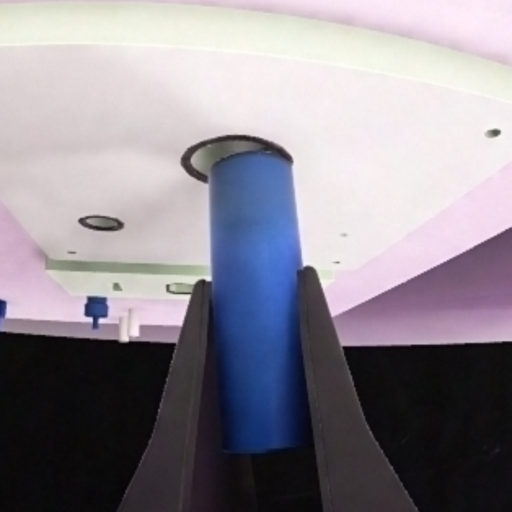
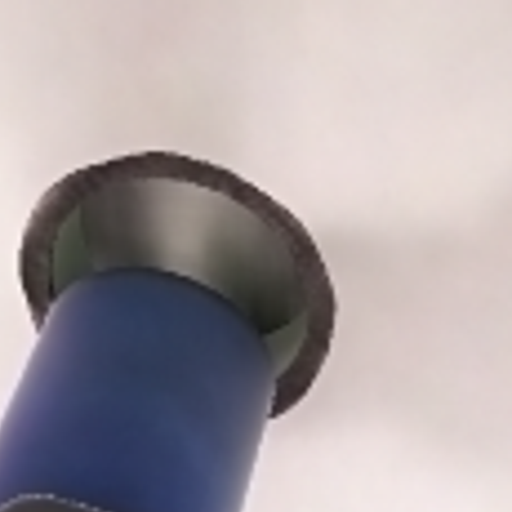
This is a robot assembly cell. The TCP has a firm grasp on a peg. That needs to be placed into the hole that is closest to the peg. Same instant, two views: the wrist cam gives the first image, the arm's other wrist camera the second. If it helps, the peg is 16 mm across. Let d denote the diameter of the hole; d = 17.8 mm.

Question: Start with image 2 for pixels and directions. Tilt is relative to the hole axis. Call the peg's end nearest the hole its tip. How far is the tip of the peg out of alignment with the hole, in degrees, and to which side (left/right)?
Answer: 2 degrees, left

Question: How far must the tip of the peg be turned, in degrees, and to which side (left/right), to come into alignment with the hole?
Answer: 2 degrees, right

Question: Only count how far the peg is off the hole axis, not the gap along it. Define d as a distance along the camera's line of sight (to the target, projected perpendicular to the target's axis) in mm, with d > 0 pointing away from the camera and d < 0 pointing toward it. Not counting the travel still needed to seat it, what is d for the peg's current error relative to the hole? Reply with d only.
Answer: 3.2

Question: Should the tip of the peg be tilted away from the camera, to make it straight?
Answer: Yes

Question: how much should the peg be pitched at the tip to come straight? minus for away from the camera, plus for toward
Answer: -5°

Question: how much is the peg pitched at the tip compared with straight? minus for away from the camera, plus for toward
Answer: +5°
